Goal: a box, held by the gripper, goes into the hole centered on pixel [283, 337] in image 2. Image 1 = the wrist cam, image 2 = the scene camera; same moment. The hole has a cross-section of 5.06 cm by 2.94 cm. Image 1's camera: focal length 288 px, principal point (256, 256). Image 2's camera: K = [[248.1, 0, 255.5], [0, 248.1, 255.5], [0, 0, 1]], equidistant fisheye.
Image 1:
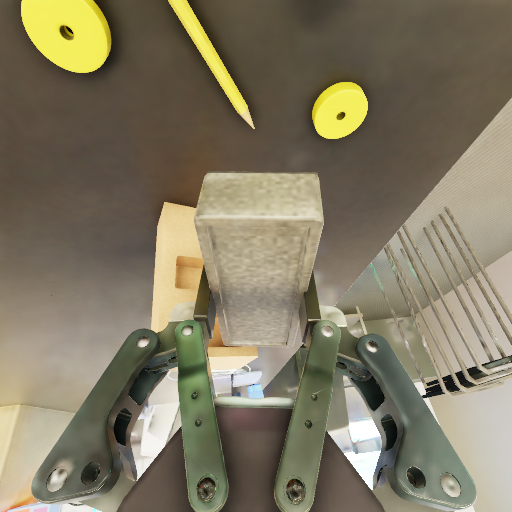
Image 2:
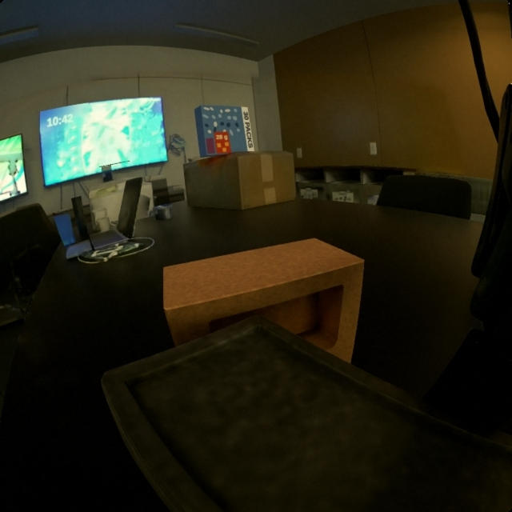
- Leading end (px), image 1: (259, 328)
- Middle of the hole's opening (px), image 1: (209, 327)
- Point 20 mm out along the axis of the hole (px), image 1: (218, 316)
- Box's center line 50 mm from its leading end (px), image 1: (259, 295)
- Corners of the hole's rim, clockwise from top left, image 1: (174, 306), (239, 309), (243, 347), (174, 347)
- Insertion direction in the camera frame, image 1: [-0.43, 0.53, 0.73]
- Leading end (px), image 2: (192, 379)
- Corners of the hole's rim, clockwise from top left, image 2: (205, 321), (343, 283), (337, 345), (221, 385)
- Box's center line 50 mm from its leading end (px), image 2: (349, 500)
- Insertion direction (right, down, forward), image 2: [-0.34, -0.29, 0.89]
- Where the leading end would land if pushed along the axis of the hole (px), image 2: (186, 351)
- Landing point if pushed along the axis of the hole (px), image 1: (252, 334)
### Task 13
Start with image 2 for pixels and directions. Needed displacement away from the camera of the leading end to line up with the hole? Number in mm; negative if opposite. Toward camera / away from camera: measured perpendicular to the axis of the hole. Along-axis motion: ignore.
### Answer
12
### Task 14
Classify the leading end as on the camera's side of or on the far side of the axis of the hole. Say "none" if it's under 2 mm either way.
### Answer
Camera's side
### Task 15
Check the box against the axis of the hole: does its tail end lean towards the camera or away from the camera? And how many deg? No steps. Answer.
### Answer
Away, 11°
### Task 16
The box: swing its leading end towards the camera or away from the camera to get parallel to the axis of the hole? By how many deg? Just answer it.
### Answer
Away, 11°
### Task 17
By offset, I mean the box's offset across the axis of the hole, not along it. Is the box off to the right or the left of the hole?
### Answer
It's off to the left.
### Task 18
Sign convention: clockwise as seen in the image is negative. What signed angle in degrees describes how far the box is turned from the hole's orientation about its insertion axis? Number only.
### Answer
-10
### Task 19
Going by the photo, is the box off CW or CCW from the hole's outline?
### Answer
It's off 10° CW.
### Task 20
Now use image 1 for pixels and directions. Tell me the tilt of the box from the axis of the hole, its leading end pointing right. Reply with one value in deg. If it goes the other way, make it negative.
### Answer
26
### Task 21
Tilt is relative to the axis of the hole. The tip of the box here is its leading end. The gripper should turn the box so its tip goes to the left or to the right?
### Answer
So the tip goes to the left.
